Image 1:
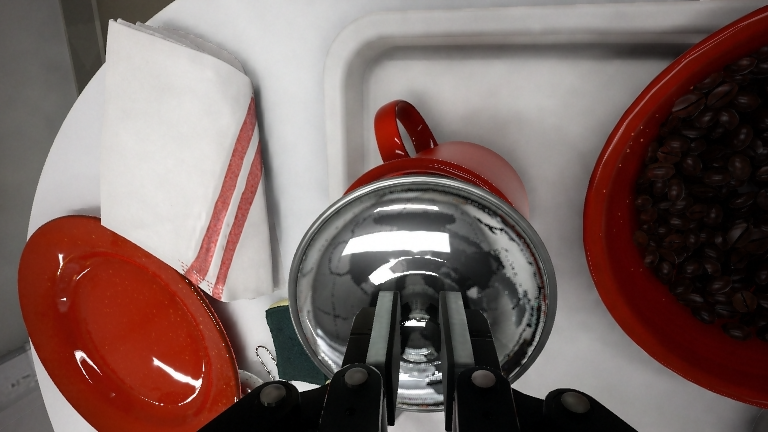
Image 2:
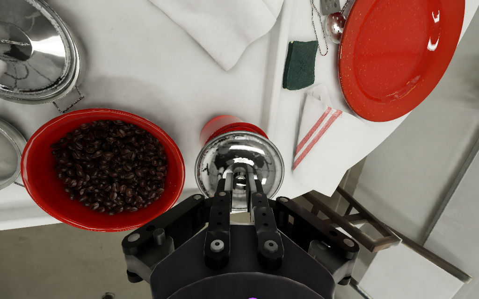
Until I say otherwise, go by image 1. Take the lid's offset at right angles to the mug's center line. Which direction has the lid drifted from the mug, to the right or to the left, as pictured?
It has drifted to the right.
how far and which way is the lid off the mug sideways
9.0 mm right
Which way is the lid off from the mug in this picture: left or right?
right
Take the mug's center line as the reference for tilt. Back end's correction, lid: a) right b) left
b
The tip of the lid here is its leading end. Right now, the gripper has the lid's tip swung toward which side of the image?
Left
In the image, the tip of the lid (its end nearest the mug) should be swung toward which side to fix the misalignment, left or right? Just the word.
right
